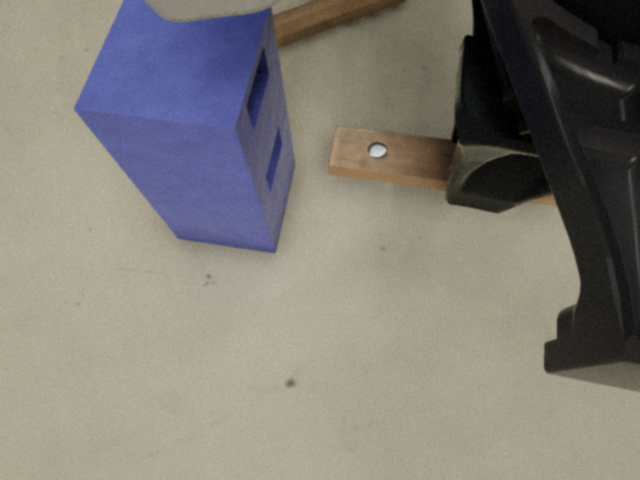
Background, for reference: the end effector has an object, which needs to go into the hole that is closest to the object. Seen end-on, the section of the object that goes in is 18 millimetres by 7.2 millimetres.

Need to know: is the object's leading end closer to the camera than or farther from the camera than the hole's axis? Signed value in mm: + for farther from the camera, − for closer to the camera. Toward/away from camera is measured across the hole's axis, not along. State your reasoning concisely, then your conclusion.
Leading end at (332, 149), hole at (274, 160)
Gap along the axis ≈ 22.7 mm
Pushed straight in, it lands at (273, 142)
Its miss has a component of 3.0 px closer to the camera
Scale that way ≈ 0.56 px/mm
Offset = 3.0 / 0.56 = 5.4 mm
=> -5.4
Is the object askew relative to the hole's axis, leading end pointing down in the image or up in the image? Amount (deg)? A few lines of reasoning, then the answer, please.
Leading end at (332, 149)
30 mm back along its center line: (411, 160)
If it were straight, that would be at (411, 160)
The difference has a component of 0.0 px down in the image
At about 2.74 px/mm, that's 0.0 / 2.74 = 0.0 mm
Its rear end leans asin(0.0 / 30) = 0° that way
=> 0°
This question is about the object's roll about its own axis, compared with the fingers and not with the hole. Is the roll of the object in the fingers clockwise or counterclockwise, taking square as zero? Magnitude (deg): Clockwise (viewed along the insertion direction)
1° counterclockwise
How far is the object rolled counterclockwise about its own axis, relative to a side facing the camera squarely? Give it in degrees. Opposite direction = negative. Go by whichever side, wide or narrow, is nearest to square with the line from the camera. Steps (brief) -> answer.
Across its leading end, its midline runs from (328, 170) to (335, 130)
Square to the camera, that would run from (329, 173) to (335, 125)
So it's rolled about 32° clockwise
=> -32
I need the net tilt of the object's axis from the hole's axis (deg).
0
